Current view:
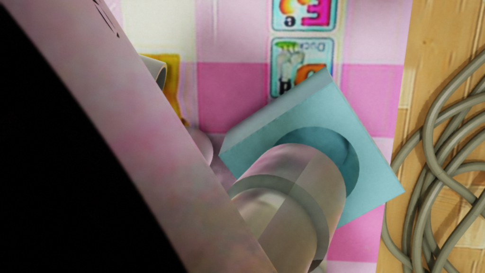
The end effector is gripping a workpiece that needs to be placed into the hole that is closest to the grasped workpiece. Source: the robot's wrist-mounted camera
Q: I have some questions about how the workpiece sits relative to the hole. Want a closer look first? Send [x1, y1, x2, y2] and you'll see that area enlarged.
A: [210, 70, 410, 270]
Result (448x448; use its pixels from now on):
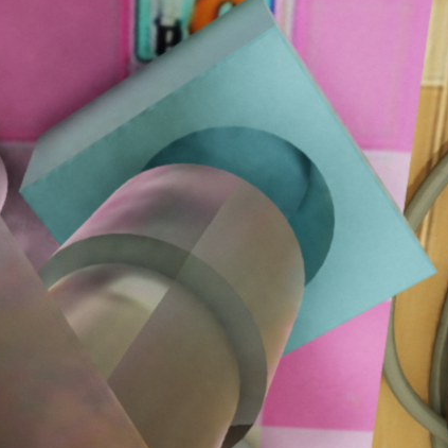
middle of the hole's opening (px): [228, 225]
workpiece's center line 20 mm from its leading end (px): [165, 310]
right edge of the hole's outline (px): [334, 213]
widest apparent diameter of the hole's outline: 210 px
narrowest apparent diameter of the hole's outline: 190 px
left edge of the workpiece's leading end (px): [94, 265]
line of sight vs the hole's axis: 24°
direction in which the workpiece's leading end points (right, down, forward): [0.38, -0.30, 0.88]
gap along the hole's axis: 25 mm
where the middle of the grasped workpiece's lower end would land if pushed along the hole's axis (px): [190, 217]
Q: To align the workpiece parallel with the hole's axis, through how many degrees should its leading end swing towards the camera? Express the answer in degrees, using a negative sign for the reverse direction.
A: 4
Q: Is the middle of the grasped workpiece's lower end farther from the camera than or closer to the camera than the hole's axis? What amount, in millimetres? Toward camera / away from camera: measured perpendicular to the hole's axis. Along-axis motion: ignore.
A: 3 mm closer
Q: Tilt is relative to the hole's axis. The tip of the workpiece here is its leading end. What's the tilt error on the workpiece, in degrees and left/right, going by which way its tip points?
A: 17° right
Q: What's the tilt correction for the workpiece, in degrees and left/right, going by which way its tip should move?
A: 17° left
